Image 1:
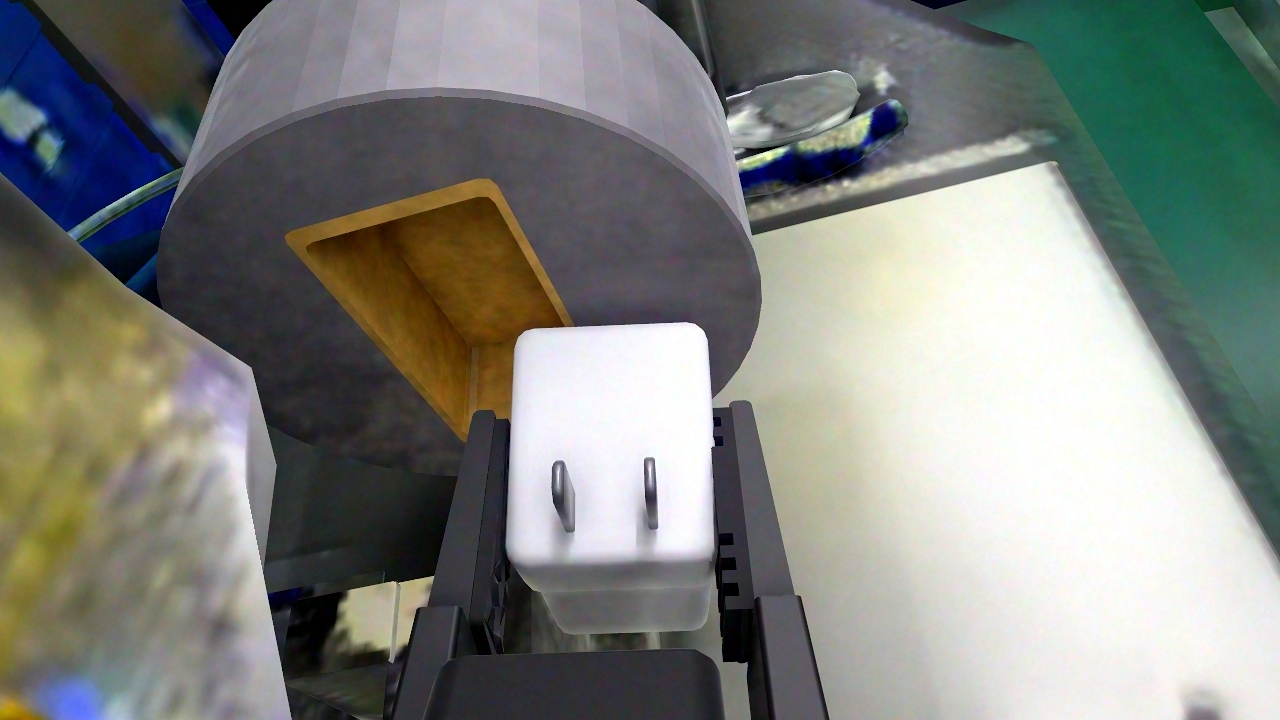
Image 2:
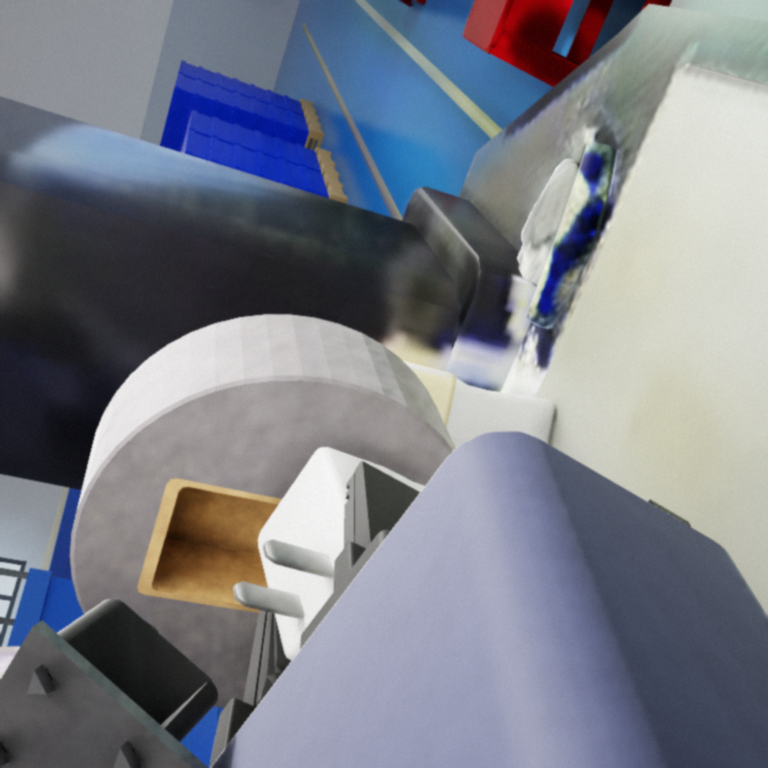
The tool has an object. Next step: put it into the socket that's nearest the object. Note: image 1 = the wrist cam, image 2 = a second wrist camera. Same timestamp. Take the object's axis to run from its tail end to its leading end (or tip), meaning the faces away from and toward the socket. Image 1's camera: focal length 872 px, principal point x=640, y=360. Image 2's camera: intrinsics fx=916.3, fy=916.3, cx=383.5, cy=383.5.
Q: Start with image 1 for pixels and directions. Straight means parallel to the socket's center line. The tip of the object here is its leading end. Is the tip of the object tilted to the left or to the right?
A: The tip is tilted to the right.
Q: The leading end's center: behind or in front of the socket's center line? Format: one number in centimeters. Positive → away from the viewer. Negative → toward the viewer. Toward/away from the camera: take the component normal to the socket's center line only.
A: 1.28
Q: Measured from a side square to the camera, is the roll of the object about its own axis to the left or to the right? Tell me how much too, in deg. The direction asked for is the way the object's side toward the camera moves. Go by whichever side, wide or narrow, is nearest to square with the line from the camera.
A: 3° left
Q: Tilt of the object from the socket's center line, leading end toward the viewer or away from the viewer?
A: Toward
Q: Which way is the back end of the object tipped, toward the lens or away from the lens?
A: Away from the lens
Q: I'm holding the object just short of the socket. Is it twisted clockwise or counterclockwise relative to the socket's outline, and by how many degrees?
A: Clockwise, 13 degrees.
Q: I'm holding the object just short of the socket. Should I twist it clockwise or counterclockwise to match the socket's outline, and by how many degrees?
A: Counterclockwise, 13 degrees.
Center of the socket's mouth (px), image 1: x=475, y=335
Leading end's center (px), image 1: x=620, y=397
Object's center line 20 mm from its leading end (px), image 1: x=622, y=492
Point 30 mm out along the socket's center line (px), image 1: x=468, y=472
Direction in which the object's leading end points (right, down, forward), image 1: [-0.02, -0.89, 0.45]
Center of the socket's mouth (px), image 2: x=282, y=560
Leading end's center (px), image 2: x=388, y=521
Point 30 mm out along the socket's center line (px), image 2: x=291, y=635
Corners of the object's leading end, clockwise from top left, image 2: x=319, y=441, x=510, y=508, x=445, y=588, x=254, y=535
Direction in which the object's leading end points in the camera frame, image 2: [-0.28, -0.55, 0.79]
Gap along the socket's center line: 0.63 cm
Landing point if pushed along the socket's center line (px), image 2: x=384, y=507
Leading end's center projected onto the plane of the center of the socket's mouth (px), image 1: x=619, y=372
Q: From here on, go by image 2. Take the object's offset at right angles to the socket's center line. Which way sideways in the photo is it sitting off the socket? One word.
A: right
